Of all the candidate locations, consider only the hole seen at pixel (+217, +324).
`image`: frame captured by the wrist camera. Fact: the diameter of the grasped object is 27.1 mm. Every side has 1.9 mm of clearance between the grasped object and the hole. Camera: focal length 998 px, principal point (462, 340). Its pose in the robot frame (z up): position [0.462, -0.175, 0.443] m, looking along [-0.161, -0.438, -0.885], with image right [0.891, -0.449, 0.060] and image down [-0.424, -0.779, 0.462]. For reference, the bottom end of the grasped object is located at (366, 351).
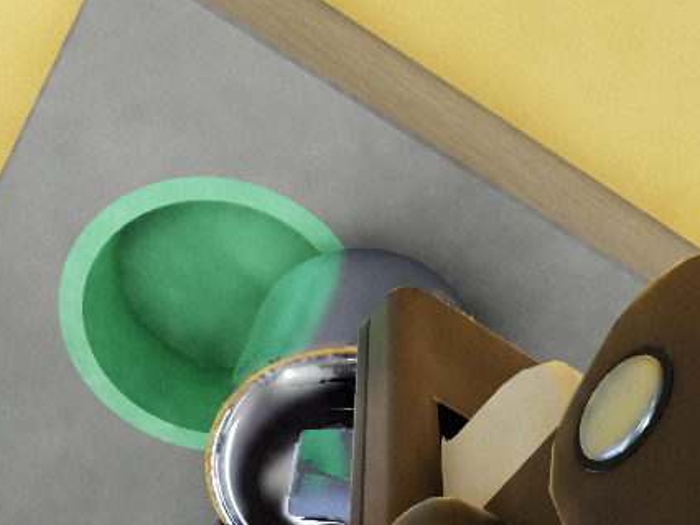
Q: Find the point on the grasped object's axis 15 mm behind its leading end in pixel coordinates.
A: (356, 414)
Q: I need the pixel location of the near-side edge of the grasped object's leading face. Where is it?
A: (390, 249)
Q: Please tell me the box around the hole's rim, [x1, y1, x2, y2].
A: [83, 200, 348, 434]
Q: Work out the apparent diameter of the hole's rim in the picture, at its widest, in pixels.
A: 269 px
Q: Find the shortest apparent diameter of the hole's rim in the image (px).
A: 230 px
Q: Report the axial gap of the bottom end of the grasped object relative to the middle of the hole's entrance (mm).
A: 0.9 mm
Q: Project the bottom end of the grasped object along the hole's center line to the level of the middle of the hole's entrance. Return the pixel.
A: (366, 348)
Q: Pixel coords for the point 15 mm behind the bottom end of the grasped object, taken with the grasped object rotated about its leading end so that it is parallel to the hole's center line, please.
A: (362, 417)
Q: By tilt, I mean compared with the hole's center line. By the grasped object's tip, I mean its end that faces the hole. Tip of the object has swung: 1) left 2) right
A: 2
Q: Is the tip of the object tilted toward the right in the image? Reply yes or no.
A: yes
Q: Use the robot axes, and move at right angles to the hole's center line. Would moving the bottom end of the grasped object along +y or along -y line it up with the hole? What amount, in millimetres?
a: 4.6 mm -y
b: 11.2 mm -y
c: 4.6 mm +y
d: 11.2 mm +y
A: d
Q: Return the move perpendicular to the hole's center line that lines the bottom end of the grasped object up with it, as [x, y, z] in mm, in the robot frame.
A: [-13.9, 11.2, 0.0]
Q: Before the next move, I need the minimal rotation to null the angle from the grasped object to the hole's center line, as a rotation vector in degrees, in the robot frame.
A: [2, 1, 0]
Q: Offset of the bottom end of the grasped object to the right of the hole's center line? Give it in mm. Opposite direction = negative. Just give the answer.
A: 17.8
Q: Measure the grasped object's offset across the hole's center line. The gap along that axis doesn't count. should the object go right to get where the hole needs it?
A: no
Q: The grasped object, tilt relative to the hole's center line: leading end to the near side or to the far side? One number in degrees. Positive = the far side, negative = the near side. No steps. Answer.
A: 1
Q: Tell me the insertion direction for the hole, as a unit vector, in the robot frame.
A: [0.00, 0.00, -1.00]
